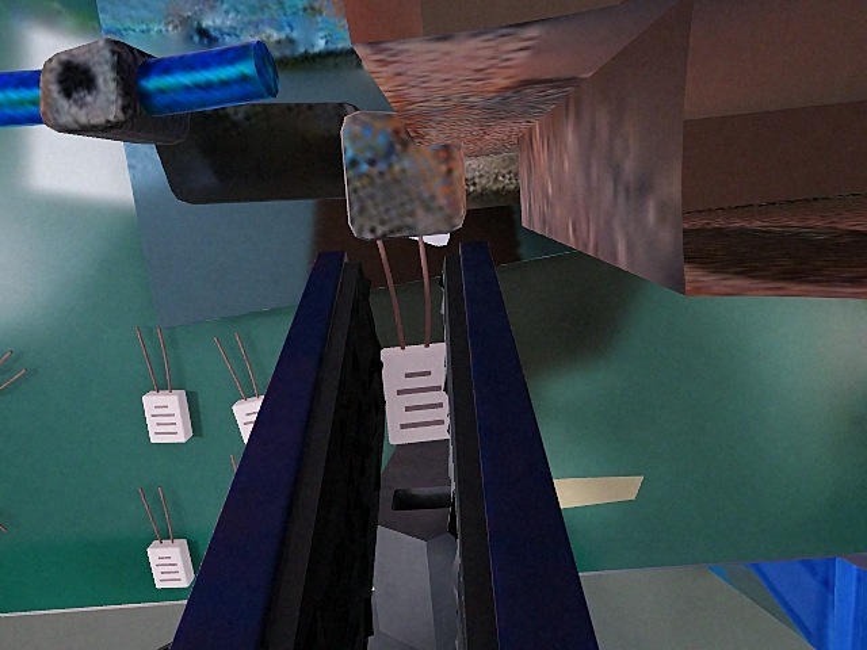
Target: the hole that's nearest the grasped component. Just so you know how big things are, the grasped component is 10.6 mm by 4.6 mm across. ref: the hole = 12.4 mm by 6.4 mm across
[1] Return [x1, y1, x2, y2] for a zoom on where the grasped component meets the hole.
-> [190, 230, 610, 650]
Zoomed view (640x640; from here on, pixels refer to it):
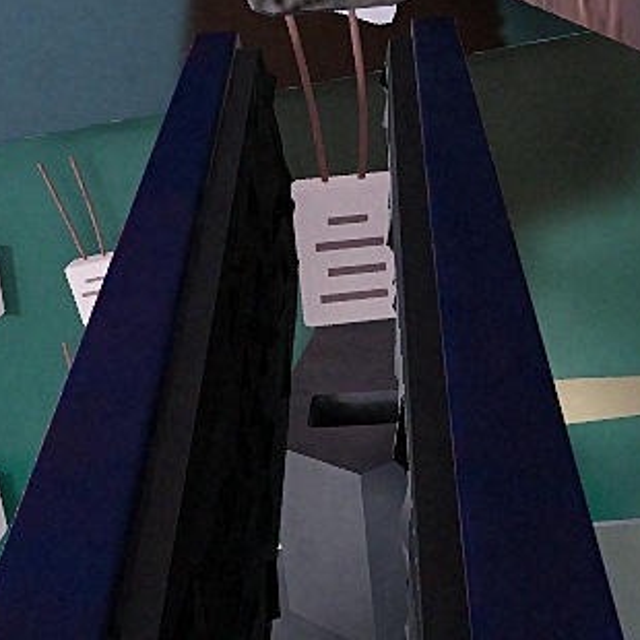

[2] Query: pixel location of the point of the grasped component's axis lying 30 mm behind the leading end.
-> (330, 25)

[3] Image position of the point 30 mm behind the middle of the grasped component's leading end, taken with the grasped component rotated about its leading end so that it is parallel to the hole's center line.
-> (328, 25)

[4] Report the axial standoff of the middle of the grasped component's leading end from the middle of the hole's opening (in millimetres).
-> 12.5 mm

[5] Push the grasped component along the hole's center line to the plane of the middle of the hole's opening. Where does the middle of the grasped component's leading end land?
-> (364, 418)

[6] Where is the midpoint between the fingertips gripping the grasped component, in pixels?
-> (338, 147)

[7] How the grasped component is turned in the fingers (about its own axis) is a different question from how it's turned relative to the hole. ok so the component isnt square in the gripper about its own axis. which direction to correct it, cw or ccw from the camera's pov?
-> cw

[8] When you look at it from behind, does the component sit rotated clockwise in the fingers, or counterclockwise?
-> counterclockwise

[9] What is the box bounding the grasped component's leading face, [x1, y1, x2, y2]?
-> [304, 298, 408, 329]

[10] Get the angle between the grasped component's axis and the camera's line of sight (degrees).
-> 63 deg

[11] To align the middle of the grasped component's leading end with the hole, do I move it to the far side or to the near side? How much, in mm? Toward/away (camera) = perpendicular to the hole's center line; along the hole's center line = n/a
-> Far side, 2.1 mm

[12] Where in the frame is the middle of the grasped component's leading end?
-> (355, 313)

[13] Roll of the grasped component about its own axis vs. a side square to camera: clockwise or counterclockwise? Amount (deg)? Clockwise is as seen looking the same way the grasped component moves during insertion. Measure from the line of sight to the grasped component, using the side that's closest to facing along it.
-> Counterclockwise, 2 deg

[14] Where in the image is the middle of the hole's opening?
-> (364, 407)
